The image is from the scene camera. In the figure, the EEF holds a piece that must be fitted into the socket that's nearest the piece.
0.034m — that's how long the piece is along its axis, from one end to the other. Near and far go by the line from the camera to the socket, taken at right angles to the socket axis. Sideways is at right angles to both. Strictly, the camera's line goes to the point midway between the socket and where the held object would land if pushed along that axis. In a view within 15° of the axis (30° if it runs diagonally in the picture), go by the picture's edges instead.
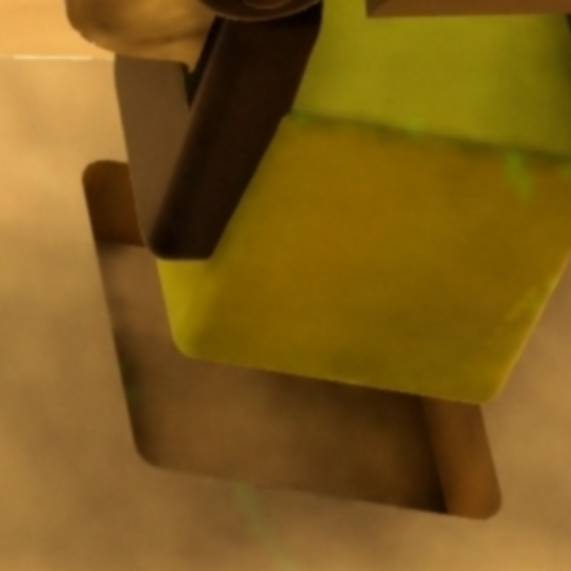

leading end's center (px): (307, 247)
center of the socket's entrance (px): (290, 337)
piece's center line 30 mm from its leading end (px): (404, 31)
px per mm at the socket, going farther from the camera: 9.1
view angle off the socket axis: 38°

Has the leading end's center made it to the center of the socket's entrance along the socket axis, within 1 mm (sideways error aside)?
no
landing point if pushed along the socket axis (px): (279, 304)
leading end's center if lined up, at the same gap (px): (317, 280)

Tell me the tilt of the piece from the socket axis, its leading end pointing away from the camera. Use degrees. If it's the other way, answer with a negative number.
0

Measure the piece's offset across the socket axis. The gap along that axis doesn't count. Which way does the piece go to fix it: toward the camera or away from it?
Toward the camera, 2.8 mm.

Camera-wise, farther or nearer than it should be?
Farther

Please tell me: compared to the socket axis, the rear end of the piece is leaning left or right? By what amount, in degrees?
left, 1°
